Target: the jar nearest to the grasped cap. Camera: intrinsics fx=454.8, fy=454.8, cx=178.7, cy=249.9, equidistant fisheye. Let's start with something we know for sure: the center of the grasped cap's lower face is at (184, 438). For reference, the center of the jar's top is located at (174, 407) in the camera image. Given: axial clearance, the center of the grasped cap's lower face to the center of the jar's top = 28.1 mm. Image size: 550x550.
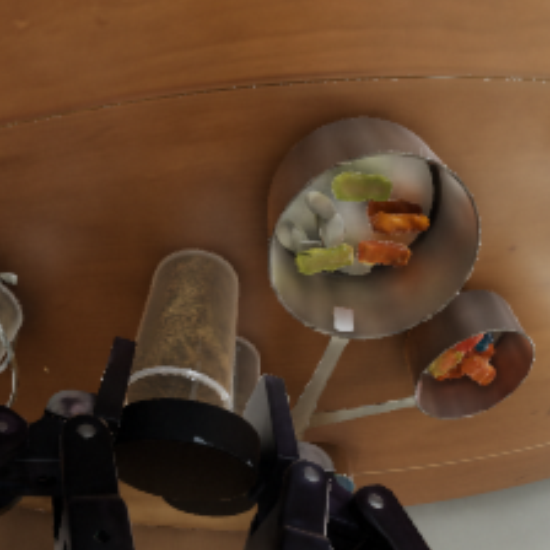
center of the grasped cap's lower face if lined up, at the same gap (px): (162, 472)
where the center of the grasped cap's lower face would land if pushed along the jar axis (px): (195, 368)
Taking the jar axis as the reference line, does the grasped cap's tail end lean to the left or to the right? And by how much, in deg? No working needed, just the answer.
left, 1°
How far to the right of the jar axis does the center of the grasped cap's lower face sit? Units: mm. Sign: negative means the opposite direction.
5.1
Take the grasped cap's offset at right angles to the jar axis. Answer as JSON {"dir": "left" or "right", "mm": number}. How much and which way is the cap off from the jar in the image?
{"dir": "right", "mm": 5.1}
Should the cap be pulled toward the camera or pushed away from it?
pushed
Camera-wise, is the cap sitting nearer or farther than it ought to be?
nearer
